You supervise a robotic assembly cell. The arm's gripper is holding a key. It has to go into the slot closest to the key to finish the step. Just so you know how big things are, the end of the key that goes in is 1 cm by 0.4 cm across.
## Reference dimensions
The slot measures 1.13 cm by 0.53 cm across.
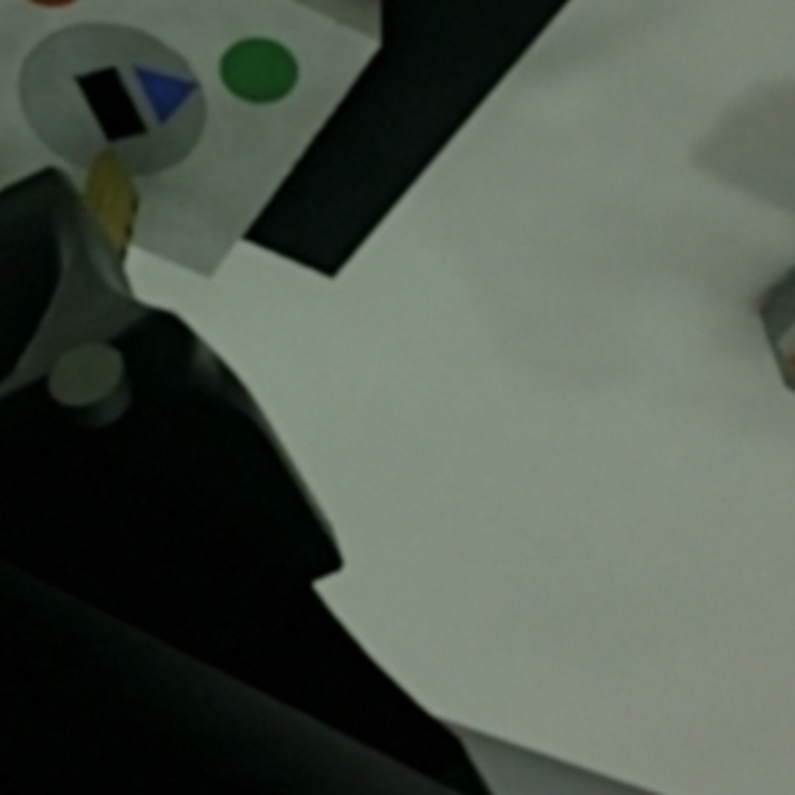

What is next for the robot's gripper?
Roll the key 4° clockwise, as seen from its back end. Shift the key 4.1 mm to the left and 9.7 mm nearer to the camera. Then push it straight in.

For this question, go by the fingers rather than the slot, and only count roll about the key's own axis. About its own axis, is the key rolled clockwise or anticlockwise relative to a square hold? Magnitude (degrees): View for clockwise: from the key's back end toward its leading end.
clockwise, 1°

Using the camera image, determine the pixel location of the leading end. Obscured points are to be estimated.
[119, 167]

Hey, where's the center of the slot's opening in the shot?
[111, 105]

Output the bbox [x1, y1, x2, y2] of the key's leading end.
[98, 144, 140, 190]

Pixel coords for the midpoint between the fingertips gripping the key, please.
[60, 312]

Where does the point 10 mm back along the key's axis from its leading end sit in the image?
[109, 208]

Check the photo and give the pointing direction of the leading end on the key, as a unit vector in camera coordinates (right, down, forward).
[0.11, -0.64, 0.76]

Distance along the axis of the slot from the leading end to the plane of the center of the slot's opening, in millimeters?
2.6 mm

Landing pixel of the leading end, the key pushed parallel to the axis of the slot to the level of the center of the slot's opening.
[122, 157]

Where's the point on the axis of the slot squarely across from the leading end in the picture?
[108, 114]
